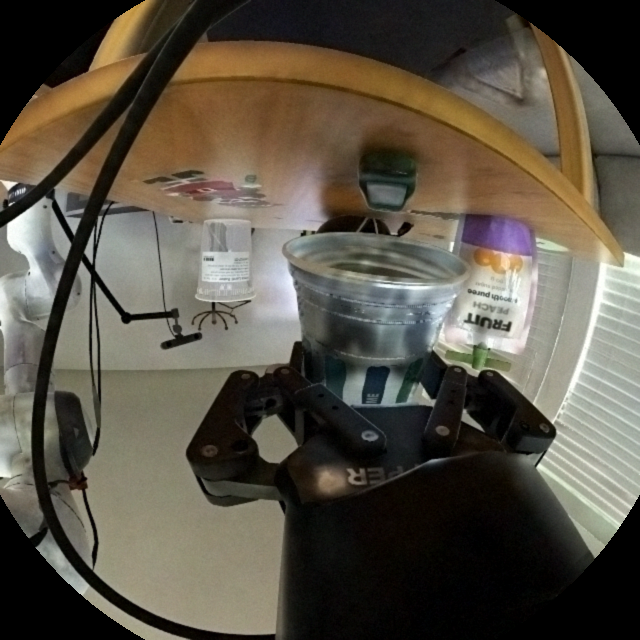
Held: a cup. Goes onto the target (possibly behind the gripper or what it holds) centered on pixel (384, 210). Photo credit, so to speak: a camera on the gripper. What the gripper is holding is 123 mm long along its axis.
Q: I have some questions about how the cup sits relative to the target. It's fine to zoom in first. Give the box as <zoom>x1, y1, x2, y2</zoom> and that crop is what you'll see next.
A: <zoom>230, 100, 530, 400</zoom>
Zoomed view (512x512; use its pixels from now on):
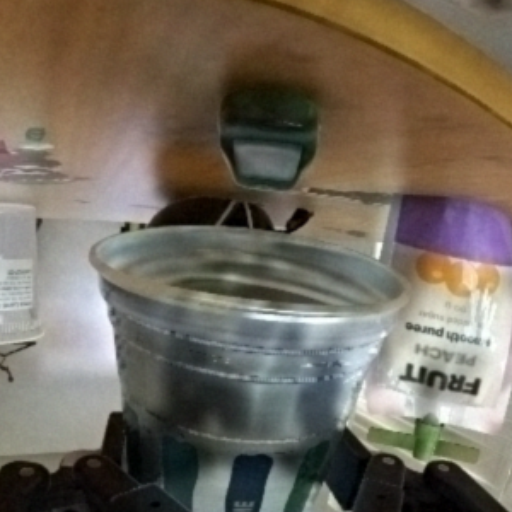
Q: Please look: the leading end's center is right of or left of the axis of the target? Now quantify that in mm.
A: 1.9 mm left
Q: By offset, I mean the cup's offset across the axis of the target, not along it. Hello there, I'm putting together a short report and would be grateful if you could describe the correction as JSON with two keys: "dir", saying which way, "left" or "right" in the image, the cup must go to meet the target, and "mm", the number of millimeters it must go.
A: {"dir": "right", "mm": 1.9}
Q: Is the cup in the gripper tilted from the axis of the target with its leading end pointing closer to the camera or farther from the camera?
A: closer
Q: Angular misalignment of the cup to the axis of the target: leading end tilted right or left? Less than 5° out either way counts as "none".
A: none
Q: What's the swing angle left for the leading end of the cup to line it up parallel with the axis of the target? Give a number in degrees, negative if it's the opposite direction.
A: 0
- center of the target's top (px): (264, 188)
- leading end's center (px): (252, 251)
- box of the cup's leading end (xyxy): [89, 224, 412, 307]
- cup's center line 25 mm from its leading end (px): (244, 327)
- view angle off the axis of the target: 80°
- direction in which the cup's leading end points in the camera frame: [0.03, -0.87, -0.49]
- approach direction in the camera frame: [0.07, -0.96, -0.28]
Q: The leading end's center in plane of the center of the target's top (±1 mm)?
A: no
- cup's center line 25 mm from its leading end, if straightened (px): (243, 332)
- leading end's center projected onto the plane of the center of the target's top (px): (257, 187)
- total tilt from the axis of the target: 13°
